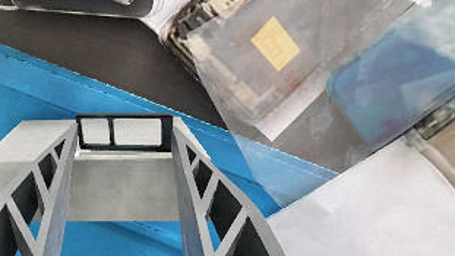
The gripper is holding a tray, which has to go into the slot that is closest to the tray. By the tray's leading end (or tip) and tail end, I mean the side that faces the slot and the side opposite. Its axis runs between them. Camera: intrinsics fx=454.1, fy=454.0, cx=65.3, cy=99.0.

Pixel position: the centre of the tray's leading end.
(125, 150)
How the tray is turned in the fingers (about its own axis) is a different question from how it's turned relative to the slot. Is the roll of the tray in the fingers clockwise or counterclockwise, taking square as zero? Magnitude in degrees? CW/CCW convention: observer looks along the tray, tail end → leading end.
Clockwise, 2°
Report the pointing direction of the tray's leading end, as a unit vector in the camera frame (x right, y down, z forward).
[0.10, 0.87, 0.49]
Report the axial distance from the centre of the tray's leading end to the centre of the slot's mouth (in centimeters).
0.57 cm
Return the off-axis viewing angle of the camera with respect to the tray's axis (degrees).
54°
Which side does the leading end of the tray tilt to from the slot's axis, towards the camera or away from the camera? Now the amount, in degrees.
Away, 21°
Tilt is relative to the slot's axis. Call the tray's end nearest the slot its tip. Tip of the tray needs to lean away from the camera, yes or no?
No
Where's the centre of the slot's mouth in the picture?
(126, 152)
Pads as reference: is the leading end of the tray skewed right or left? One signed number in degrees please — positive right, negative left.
4
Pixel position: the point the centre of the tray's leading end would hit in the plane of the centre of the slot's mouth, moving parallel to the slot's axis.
(126, 167)
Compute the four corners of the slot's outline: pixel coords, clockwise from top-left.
(79, 151), (174, 149), (176, 154), (78, 156)
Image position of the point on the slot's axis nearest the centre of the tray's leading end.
(126, 137)
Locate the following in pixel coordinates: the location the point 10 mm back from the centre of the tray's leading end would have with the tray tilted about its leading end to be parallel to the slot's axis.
(124, 120)
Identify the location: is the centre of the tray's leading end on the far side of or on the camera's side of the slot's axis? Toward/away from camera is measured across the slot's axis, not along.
Camera's side
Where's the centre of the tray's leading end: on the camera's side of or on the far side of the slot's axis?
Camera's side
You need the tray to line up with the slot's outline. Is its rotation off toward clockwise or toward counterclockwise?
It's off toward clockwise.
